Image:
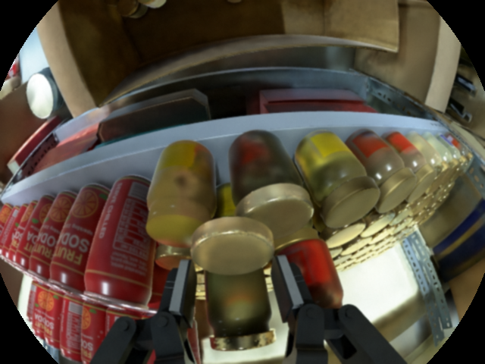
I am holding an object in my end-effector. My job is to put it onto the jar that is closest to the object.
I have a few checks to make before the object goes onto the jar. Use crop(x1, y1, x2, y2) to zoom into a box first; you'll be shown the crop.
crop(80, 74, 370, 364)
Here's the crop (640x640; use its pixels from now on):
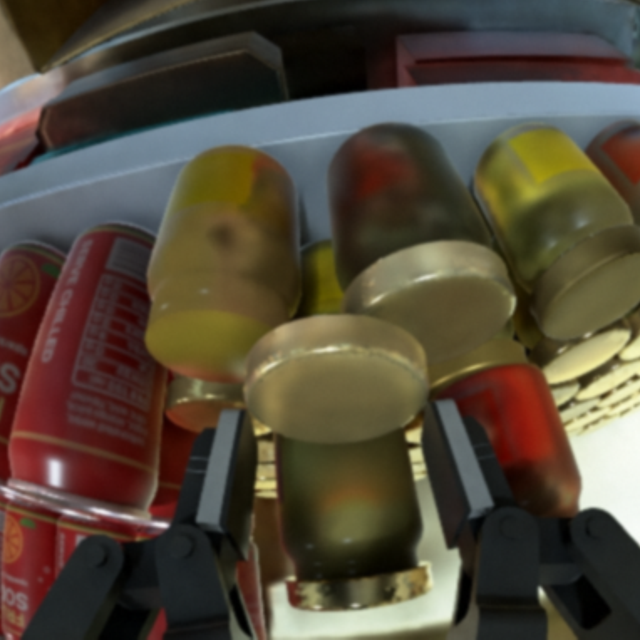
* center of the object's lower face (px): (336, 374)
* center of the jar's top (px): (217, 352)
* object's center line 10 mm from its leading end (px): (337, 405)
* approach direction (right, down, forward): [-0.13, -0.71, 0.70]
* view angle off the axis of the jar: 61.9 deg
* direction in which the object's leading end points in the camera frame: [-0.08, -0.57, 0.81]
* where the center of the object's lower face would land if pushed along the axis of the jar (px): (333, 351)
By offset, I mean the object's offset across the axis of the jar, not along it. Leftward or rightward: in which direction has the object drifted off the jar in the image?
Rightward
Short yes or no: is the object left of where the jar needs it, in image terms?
No
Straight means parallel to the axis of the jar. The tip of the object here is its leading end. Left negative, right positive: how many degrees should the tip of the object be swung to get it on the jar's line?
-4.4°
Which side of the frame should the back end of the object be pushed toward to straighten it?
Right
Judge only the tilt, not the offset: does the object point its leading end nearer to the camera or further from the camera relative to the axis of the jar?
further
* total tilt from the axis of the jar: 10.5 deg
